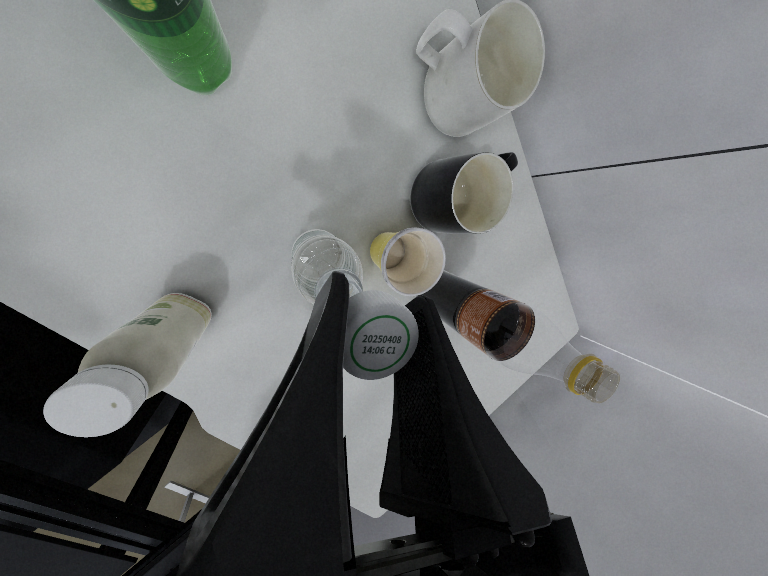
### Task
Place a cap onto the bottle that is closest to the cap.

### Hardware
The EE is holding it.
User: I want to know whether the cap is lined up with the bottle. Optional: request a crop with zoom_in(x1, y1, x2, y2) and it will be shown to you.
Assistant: zoom_in(260, 230, 440, 410)
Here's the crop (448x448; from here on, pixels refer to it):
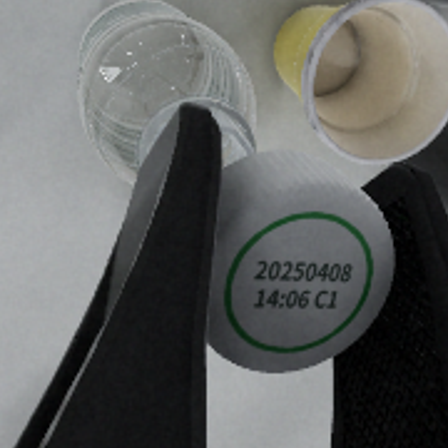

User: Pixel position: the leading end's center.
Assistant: [272, 240]

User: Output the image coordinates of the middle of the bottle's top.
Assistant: [208, 172]

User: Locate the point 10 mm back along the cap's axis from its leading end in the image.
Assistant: [292, 270]

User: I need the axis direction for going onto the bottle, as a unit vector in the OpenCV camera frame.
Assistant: [-0.34, -0.29, 0.89]

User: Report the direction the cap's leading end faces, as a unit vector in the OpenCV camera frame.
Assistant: [-0.34, -0.30, 0.89]

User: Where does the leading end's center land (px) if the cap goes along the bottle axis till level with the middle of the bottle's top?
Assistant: [204, 138]

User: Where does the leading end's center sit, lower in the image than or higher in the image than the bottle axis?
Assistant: Higher

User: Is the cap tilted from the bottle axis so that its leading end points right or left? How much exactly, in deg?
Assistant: 0 deg

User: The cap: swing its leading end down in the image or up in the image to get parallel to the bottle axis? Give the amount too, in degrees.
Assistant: 0 deg
